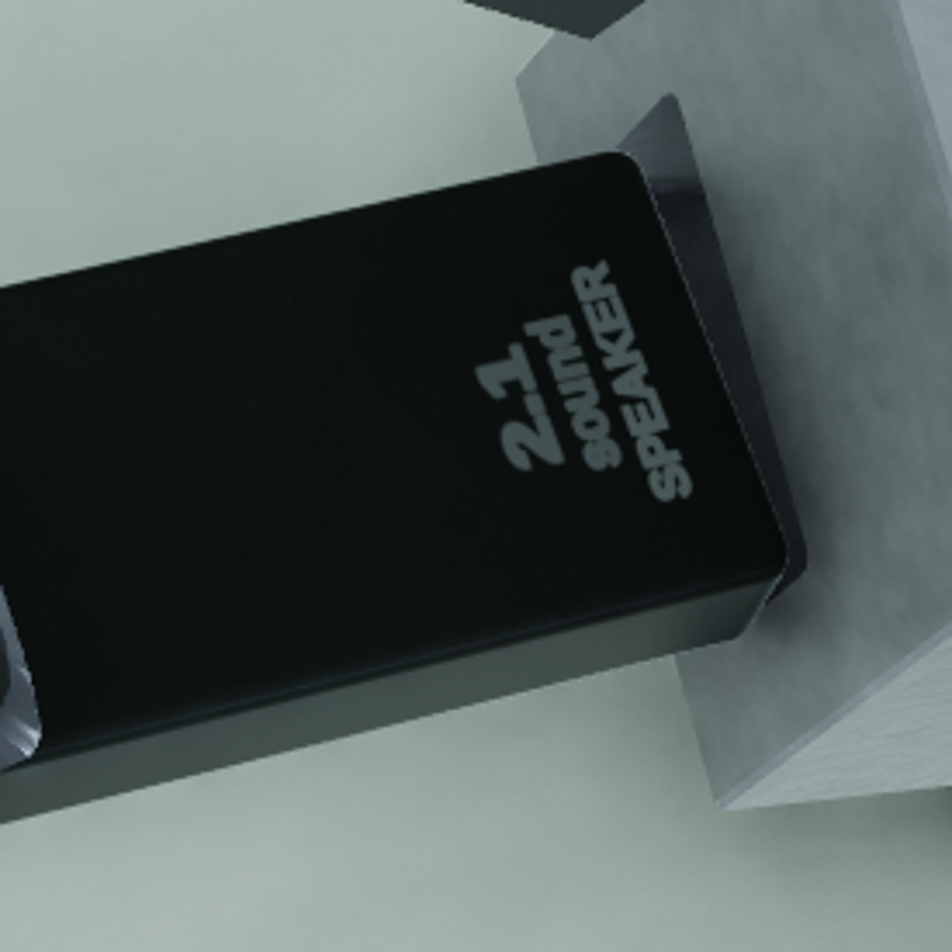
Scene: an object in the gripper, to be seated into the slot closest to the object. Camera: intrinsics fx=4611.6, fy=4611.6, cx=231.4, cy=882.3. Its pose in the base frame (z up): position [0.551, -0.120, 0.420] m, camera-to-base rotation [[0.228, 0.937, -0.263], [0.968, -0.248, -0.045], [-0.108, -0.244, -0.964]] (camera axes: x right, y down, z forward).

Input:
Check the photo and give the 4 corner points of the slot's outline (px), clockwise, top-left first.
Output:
(673, 84), (812, 566), (705, 655), (575, 190)
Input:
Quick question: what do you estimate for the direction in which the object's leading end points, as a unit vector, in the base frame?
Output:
[-0.08, 0.96, -0.27]
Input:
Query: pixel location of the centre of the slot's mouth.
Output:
(689, 371)
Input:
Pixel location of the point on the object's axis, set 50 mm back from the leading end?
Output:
(126, 525)
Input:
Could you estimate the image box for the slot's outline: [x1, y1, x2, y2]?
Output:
[575, 84, 812, 655]
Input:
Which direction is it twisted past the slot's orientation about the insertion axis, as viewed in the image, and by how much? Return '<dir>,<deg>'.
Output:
counterclockwise,3
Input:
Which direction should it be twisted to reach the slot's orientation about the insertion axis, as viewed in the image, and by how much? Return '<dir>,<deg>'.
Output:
clockwise,3
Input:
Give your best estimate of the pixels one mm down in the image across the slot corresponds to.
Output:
11.9
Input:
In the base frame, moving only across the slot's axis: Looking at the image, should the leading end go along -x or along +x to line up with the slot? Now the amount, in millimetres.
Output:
-x, 3.7 mm
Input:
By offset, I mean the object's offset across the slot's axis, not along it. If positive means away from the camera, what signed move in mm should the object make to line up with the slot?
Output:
+5.7 mm
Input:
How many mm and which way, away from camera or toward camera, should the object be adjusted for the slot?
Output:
5.7 mm away from the camera.
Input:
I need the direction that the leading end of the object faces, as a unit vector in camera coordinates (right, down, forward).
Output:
[0.94, -0.24, 0.24]
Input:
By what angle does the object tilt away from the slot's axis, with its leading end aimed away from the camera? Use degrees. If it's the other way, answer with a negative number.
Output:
-10
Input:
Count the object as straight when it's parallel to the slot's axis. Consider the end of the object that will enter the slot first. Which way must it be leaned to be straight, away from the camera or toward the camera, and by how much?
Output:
Away from the camera, 10°
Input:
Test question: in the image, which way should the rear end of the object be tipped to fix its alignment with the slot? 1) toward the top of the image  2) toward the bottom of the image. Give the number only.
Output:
1
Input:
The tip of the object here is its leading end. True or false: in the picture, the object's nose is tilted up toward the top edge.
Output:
True
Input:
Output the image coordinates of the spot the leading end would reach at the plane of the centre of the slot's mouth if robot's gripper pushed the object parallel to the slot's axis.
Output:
(726, 387)
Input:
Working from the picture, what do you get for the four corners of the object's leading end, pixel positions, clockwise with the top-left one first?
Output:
(637, 139), (802, 563), (755, 637), (597, 226)
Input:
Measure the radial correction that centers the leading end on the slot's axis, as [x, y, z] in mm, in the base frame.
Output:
[-3.7, -2.2, -4.1]
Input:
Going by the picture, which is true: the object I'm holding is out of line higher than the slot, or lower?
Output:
lower
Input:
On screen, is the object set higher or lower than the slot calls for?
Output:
lower
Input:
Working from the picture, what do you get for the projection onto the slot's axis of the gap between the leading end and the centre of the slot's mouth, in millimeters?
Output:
2.9 mm
